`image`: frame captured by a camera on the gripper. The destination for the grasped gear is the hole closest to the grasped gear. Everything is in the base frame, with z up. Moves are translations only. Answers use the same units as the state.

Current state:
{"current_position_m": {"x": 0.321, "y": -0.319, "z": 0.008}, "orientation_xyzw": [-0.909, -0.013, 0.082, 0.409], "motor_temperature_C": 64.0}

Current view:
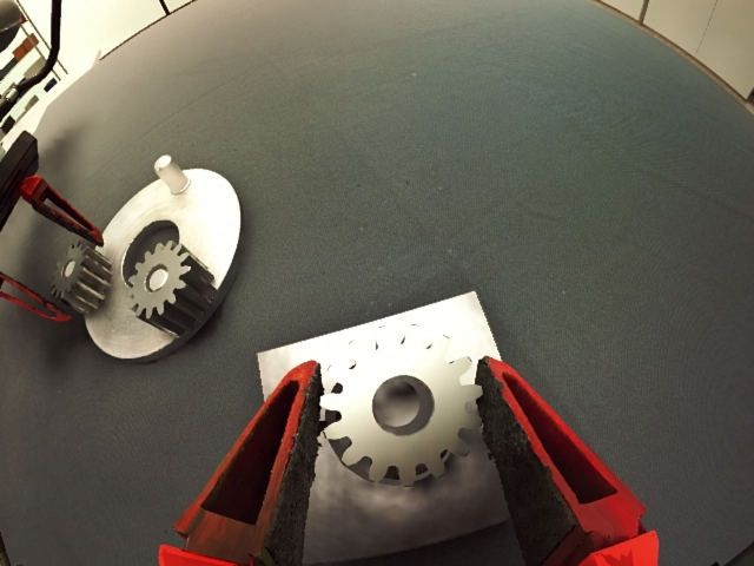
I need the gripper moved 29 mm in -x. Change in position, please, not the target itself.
{"x": -0.029, "y": 0.000, "z": 0.000}
